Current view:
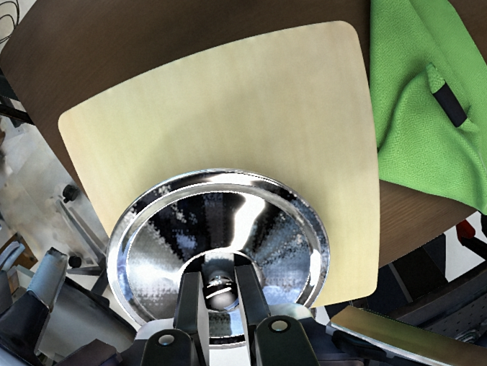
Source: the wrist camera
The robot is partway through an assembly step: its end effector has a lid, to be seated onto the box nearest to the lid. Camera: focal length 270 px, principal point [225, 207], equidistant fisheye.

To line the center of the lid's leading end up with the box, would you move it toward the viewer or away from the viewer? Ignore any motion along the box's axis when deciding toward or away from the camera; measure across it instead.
Toward

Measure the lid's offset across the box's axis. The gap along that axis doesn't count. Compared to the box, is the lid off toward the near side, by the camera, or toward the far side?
Toward the far side, 15 mm.

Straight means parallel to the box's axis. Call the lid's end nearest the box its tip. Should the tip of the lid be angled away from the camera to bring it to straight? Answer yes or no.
no

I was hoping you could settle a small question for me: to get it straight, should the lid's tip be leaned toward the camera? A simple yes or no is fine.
Yes

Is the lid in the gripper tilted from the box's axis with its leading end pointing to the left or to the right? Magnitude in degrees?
Left, 9.9°

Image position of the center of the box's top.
[231, 215]

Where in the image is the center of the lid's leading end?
[219, 278]

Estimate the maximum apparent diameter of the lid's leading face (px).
221 px

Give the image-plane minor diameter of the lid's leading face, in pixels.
177 px

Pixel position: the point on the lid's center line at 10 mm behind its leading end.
[221, 294]

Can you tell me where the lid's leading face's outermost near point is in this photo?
[239, 168]

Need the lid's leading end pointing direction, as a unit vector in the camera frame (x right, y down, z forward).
[-0.07, -0.42, 0.91]

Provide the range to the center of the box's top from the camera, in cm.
13.0 cm

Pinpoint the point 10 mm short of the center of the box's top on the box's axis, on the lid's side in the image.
[228, 226]

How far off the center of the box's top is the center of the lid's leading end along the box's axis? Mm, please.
28 mm

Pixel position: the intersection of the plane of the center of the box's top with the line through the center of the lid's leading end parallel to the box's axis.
[227, 241]

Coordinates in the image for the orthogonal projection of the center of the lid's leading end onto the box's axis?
[224, 250]
